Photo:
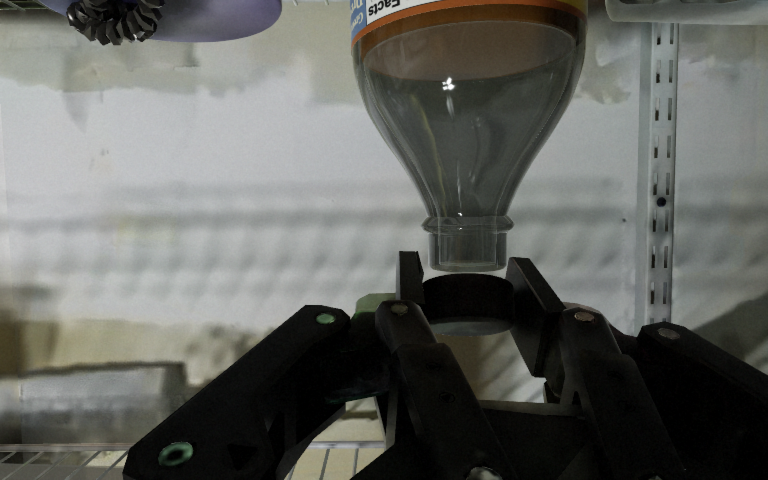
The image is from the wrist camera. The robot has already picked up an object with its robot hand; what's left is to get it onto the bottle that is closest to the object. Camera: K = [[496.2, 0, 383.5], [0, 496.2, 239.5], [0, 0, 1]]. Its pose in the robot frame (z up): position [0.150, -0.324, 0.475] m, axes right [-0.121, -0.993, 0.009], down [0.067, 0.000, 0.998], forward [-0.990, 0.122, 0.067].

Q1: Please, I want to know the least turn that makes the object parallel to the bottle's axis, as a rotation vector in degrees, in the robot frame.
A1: [-1, -27, 0]
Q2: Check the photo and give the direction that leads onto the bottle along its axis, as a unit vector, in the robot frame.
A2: [0.00, 0.00, -1.00]
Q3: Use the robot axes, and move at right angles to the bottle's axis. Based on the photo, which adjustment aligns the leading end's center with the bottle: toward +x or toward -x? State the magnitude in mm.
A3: Unclear from this view: probably between 4 mm -x and 7 mm +x. I'd look again from closer, or from another side.
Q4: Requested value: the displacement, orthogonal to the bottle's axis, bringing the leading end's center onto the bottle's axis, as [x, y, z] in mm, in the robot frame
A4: [3.0, -0.3, 0.0]
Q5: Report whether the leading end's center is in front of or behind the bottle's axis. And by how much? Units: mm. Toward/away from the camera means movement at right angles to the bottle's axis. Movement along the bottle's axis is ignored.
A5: Hard to tell from this view: somewhere between 1 mm behind and 12 mm behind. A closer look or another angle would help.
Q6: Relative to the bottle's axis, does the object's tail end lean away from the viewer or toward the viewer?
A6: Toward
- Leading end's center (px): (465, 288)
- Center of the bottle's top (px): (466, 267)
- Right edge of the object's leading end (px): (513, 287)
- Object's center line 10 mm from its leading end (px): (466, 318)
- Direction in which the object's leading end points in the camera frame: [0.04, -0.92, 0.39]
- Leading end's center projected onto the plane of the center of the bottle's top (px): (465, 266)
